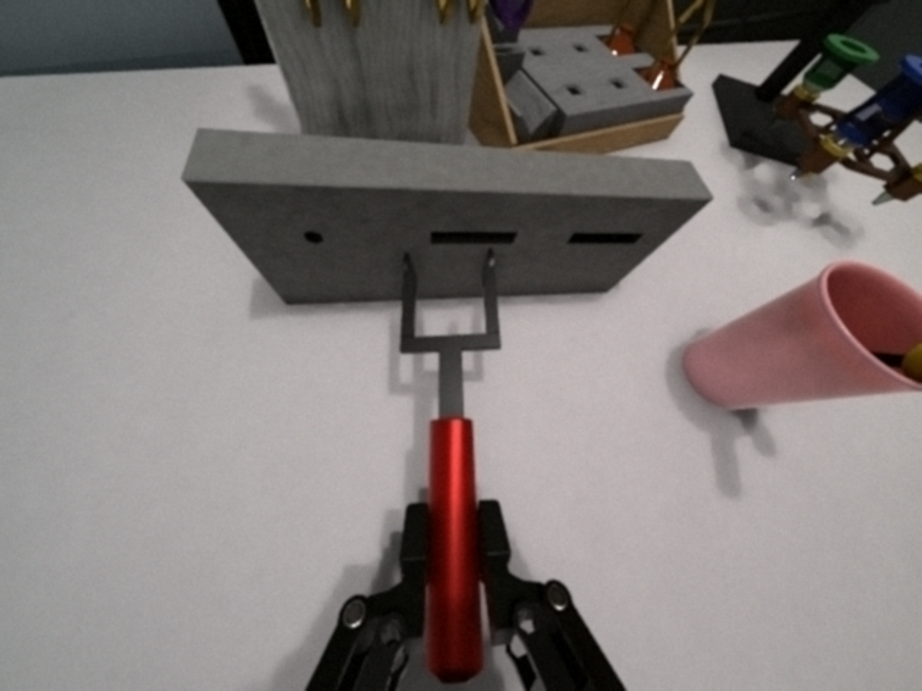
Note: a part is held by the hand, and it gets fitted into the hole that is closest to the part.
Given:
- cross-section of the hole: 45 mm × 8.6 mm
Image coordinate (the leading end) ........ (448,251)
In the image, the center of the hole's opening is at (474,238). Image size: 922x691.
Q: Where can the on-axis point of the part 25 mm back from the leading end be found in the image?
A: (449,294)
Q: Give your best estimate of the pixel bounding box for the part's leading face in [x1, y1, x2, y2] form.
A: [404, 245, 492, 256]
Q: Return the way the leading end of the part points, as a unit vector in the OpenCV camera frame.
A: [-0.03, -0.94, 0.35]
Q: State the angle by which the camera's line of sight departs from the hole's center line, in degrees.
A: 48
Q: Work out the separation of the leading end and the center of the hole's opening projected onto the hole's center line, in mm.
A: 7
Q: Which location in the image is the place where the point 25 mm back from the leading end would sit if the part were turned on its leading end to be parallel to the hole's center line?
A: (454,293)
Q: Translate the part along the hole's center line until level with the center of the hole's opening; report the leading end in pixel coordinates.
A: (446,240)
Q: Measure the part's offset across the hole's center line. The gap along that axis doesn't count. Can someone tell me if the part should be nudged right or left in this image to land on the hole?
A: It should be nudged right.
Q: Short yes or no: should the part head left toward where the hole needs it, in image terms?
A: No
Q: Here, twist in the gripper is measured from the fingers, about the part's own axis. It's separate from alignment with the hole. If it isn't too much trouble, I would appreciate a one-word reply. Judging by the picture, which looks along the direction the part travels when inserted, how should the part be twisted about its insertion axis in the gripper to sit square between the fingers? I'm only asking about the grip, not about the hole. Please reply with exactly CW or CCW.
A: CW
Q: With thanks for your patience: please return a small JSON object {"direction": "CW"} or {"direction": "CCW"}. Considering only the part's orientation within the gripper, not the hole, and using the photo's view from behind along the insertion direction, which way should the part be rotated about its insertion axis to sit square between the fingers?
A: {"direction": "CW"}
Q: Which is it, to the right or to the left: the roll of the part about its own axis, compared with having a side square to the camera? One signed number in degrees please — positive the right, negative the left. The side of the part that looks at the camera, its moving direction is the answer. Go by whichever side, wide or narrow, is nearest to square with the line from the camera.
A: -5
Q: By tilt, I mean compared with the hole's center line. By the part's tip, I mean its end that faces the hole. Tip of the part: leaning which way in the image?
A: Right
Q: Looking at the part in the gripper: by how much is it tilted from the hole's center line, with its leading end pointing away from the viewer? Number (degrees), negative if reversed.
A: -1
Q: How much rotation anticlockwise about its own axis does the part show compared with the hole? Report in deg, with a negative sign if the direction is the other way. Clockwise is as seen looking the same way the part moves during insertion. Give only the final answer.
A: +11
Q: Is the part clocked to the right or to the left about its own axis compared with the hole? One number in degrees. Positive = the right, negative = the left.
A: -11
